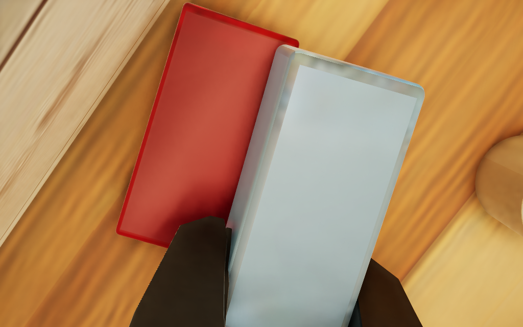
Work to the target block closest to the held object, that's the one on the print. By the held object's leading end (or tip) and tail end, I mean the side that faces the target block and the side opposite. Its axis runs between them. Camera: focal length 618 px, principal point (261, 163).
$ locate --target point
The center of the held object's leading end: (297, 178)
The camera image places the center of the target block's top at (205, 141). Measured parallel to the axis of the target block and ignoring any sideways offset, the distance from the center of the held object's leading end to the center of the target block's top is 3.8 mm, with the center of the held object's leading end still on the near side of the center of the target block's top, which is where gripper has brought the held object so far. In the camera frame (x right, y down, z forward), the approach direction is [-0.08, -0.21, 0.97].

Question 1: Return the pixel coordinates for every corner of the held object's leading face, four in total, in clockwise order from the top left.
(277, 42), (389, 75), (316, 300), (211, 276)
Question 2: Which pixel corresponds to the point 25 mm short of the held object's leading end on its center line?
(315, 208)
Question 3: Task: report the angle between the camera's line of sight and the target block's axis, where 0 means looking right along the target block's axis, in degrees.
10 degrees
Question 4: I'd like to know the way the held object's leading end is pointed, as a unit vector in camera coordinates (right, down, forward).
[-0.09, -0.22, 0.97]
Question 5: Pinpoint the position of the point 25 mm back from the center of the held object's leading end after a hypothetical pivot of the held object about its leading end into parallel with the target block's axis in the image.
(314, 207)
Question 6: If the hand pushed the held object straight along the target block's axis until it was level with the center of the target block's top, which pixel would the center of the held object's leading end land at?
(295, 174)
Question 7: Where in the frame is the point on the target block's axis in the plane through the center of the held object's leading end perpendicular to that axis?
(205, 144)
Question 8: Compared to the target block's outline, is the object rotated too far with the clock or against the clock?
against
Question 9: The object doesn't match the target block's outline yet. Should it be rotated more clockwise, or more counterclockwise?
It should be rotated more clockwise.
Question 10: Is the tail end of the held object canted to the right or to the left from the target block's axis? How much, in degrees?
0 degrees
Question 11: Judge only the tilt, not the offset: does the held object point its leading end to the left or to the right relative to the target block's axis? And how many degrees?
0 degrees
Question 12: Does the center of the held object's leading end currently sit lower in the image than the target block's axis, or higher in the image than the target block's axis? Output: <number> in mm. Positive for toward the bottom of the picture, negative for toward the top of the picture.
+8.9
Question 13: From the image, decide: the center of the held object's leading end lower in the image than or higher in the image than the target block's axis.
lower
